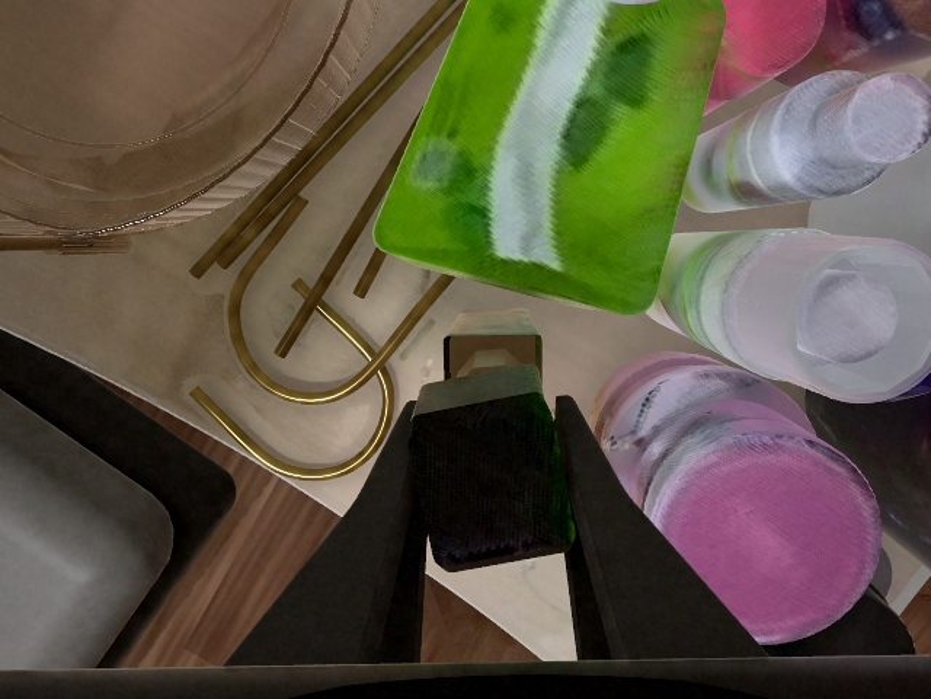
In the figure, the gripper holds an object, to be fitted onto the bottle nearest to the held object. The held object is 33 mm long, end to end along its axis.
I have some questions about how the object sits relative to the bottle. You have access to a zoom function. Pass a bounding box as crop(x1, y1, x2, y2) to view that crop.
crop(370, 280, 630, 540)
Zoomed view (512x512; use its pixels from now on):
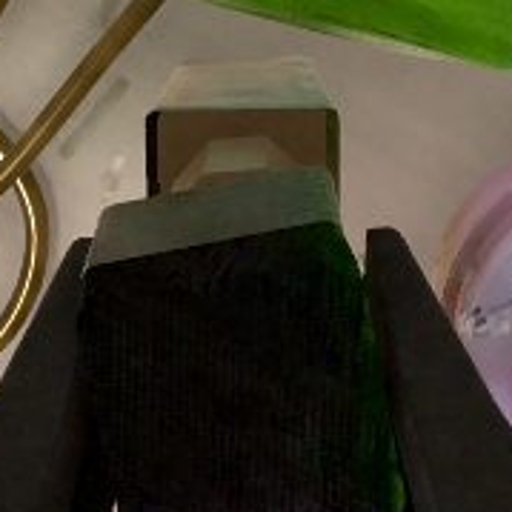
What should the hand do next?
It's lined up and straight, so slide it straight on.
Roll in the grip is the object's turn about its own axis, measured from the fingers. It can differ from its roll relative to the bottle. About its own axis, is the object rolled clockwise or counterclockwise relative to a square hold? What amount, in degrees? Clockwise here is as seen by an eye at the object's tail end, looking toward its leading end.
counterclockwise, 9 degrees
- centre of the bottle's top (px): [241, 246]
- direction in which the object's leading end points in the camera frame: [0.03, -0.15, 0.99]
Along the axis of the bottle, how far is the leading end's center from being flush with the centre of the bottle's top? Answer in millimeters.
Can't tell exactly from nearly end-on: about 30 to 50 mm. A look from the side would settle it.
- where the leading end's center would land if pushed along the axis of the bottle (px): [240, 244]
